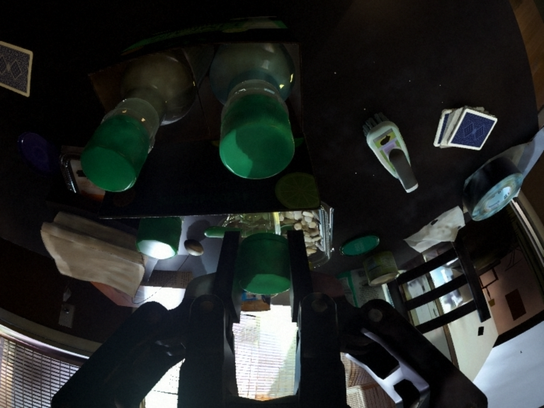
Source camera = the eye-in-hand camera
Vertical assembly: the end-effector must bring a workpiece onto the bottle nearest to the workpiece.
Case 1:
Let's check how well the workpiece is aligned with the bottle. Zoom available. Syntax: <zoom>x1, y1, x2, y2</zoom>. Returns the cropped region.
<zoom>200, 190, 320, 310</zoom>
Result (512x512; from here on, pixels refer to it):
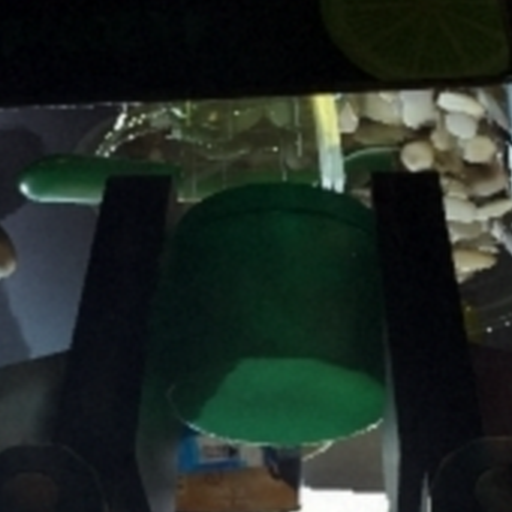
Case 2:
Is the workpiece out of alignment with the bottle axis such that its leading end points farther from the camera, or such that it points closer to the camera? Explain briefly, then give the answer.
Leading end at [281, 246]
10 mm back along its center line: [280, 323]
If it were straight, that would be at [288, 326]
The difference has a component of 3.3 px closer to the camera
At about 3.8 px/mm, that's 3.3 / 3.8 = 0.9 mm
Its tail end leans asin(0.9 / 10) = 5° that way, so its leading end points farther from the camera
Answer: Farther
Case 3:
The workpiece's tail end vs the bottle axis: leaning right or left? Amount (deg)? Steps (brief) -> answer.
Leading end at [281, 246]
10 mm back along its center line: [280, 323]
If it were straight, that would be at [288, 326]
The difference has a component of 8.3 px left
At about 9.35 px/mm, that's 8.3 / 9.35 = 0.9 mm
Its tail end leans asin(0.9 / 10) = 5° that way, so its leading end points right
Answer: Left, 5°
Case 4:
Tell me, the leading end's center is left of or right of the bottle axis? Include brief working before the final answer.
Leading end at [281, 246], bottle at [262, 197]
Gap along the axis ≈ 8.1 mm
Pushed straight on, it lands at [276, 185]
Its miss has a component of 15.4 px right
Scale that way ≈ 8.5 px/mm
Offset = 15.4 / 8.5 = 1.8 mm
Answer: Right
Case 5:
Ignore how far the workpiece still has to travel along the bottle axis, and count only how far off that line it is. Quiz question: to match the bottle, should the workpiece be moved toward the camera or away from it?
Away from it
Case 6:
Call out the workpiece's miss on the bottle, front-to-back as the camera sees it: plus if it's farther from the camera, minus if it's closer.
-2.5 mm
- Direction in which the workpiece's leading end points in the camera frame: [0.00, -0.72, 0.70]
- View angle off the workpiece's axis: 56°
